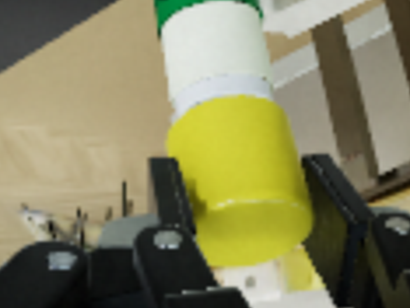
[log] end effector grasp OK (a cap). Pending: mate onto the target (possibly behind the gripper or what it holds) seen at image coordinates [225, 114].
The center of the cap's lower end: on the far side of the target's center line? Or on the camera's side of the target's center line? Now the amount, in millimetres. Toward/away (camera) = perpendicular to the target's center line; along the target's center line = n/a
Hard to tell from this view: somewhere between 8 mm to the camera's side and 3 mm to the far side. I'd look again from closer, or from another side.

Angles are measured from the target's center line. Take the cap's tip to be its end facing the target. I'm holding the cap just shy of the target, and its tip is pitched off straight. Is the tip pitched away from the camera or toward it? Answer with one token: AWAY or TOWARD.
AWAY

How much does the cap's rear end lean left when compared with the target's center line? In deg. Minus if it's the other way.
-3

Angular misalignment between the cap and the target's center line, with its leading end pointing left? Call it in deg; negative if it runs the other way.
3

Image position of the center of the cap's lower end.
x=228, y=136

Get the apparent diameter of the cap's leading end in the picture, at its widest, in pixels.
125 px

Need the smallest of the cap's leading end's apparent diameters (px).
77 px

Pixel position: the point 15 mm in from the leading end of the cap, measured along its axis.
x=238, y=185

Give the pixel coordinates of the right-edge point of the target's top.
x=273, y=106

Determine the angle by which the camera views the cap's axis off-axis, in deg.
52°

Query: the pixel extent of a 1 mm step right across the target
3.9

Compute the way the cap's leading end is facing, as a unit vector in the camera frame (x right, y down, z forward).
[-0.04, -0.68, 0.73]

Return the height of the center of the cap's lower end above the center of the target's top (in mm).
7 mm

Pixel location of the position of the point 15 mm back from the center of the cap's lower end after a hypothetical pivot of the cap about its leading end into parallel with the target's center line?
x=236, y=194
